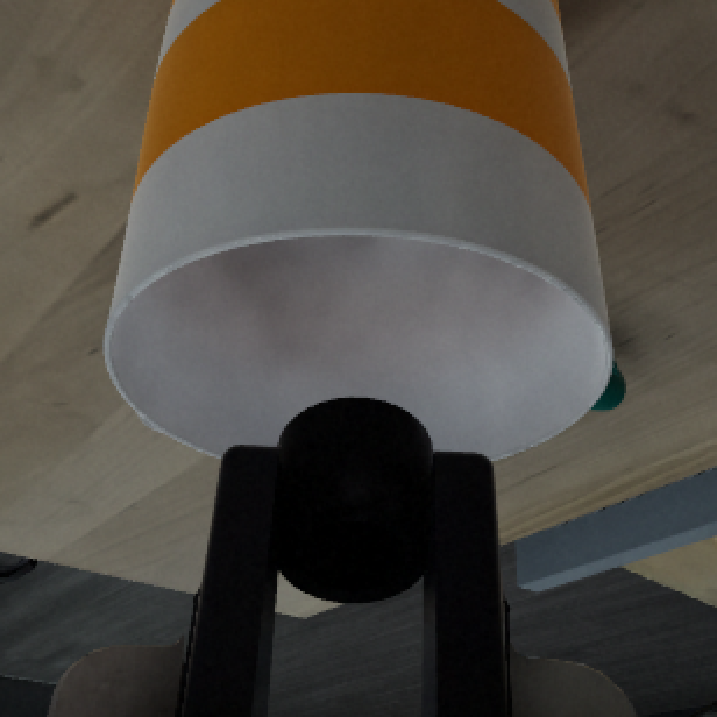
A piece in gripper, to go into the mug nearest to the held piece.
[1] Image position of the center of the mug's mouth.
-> (356, 379)
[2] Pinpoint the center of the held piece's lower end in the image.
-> (354, 454)
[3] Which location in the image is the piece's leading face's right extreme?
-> (433, 456)
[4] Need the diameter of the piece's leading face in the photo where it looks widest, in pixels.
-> 155 px
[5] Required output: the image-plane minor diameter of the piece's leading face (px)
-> 108 px
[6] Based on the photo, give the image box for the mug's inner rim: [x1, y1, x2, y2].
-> [112, 234, 603, 474]
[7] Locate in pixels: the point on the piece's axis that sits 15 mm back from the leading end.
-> (352, 543)
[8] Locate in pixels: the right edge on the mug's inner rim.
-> (599, 383)
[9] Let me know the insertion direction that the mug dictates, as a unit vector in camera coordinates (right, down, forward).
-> [0.03, -0.88, 0.47]
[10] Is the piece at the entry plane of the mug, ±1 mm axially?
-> No
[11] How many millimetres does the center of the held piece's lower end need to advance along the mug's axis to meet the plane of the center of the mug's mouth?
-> 15.3 mm
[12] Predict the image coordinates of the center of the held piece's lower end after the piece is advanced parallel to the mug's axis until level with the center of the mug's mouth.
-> (356, 352)
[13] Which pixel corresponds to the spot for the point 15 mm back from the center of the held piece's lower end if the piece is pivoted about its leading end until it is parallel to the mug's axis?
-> (352, 564)
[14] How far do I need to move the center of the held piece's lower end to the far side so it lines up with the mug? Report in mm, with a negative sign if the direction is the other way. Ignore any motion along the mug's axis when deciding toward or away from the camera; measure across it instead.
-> 7.6
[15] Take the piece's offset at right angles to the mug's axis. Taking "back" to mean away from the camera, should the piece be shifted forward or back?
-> back
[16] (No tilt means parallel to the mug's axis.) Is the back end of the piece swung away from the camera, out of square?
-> No
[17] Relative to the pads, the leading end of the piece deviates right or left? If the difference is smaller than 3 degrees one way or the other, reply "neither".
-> neither
